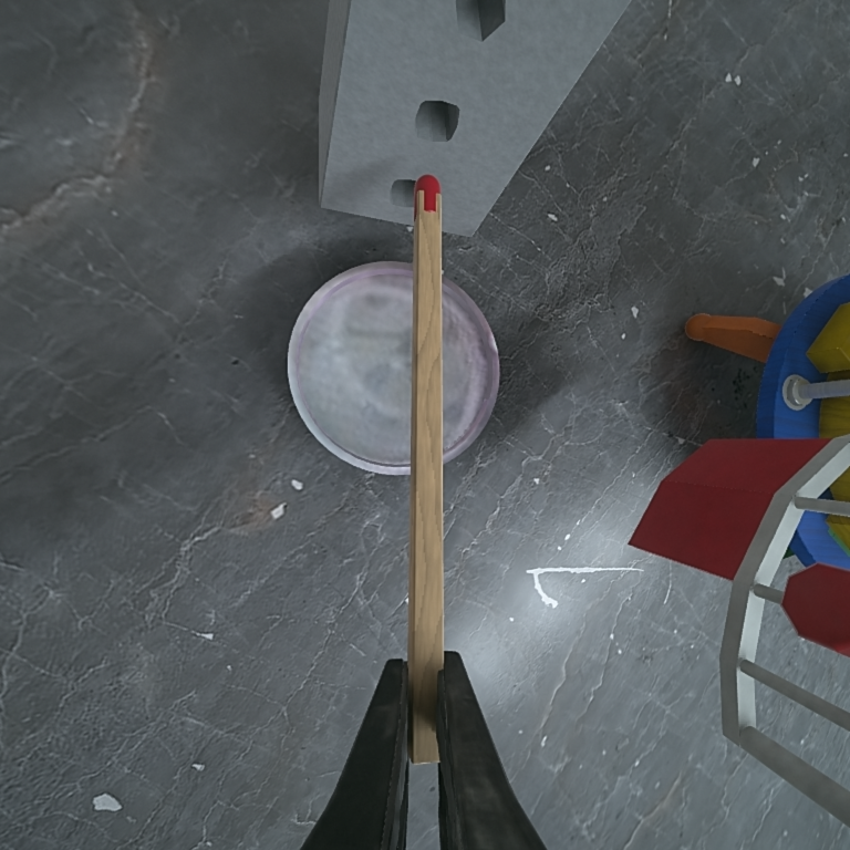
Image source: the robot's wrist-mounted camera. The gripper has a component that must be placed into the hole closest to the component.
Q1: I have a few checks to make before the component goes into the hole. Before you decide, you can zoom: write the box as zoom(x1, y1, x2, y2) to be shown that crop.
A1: zoom(320, 50, 580, 310)
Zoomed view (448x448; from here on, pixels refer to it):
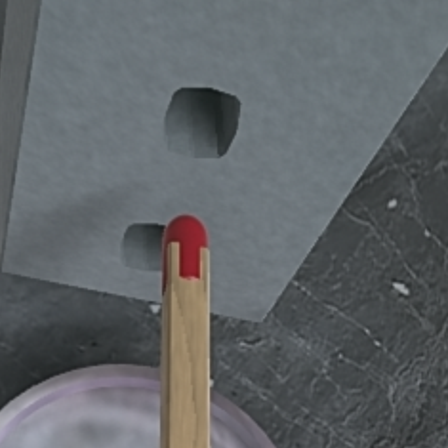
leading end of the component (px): (185, 222)
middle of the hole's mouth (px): (201, 124)
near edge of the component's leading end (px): (184, 206)
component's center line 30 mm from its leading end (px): (184, 384)
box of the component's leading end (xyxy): [167, 206, 203, 236]
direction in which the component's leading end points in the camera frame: [0.01, -0.97, 0.26]
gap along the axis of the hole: 18 mm
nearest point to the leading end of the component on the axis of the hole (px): (208, 215)
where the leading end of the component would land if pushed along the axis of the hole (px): (179, 131)
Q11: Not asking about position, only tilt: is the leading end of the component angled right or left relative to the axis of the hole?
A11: right
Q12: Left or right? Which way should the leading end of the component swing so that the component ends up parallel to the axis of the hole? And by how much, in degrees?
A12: left, 3 degrees
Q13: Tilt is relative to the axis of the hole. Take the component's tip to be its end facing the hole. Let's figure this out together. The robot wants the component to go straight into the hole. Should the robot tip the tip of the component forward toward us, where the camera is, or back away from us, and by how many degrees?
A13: Forward toward us, 2 degrees.
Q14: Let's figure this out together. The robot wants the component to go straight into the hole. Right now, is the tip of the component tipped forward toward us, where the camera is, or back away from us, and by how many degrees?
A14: Back away from us, 2 degrees.
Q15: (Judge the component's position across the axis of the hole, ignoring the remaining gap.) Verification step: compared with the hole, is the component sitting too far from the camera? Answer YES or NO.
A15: YES
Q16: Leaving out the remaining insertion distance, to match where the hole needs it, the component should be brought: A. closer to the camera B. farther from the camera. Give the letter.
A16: A
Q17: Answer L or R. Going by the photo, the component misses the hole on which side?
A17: L
